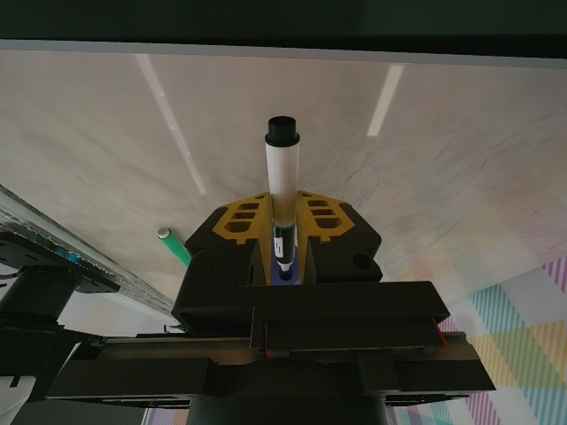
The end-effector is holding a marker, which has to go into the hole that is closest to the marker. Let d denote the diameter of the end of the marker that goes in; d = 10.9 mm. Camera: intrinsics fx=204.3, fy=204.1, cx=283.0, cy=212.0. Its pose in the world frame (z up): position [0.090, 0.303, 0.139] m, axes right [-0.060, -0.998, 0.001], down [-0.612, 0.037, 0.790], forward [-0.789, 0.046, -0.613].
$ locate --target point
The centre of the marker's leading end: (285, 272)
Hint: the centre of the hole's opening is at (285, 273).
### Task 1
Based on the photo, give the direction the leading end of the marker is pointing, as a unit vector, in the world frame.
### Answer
[-0.99, 0.04, 0.15]
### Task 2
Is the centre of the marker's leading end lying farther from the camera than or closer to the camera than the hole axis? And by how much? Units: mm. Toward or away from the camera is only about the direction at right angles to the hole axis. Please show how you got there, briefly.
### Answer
Leading end at (285, 272), hole at (285, 273)
Gap along the axis ≈ 0.9 mm
Pushed straight in, it lands at (285, 273)
Its miss has a component of 0.2 px farther from the camera
Scale that way ≈ 1.07 px/mm
Offset = 0.2 / 1.07 = 0.2 mm
Answer: Farther, 0.2 mm
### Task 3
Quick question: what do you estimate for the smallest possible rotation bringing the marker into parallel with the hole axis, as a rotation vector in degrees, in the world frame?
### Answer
[-1, -8, -1]
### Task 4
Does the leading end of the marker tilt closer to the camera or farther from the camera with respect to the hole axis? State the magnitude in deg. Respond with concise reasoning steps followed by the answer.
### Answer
Leading end at (285, 272)
50 mm back along its center line: (284, 237)
If it were straight, that would be at (285, 245)
The difference has a component of 8.8 px farther from the camera
At about 1.21 px/mm, that's 8.8 / 1.21 = 7.3 mm
Its tail end leans asin(7.3 / 50) = 8° that way, so its leading end points closer to the camera
Answer: Closer, 8 deg
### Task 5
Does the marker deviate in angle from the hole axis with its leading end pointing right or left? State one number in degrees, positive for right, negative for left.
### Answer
1
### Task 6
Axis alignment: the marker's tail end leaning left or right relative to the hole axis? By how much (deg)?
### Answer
Left, 1 deg
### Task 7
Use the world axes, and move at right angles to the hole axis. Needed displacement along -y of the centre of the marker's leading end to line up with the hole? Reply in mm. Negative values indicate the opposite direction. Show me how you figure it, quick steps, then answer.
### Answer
Move right ≈ 0.3 mm, along [-0.06, -1.00, 0.03]
Move farther from the camera ≈ -0.2 mm, along [0.00, -0.03, -1.00]
y: 0.3 × -1.0 + -0.2 × -0.03 = -0.3 mm
Answer: 0.3
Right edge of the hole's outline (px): (293, 273)
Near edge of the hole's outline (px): (285, 280)
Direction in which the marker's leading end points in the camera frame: [0.02, 0.72, 0.69]
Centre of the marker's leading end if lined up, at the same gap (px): (285, 272)
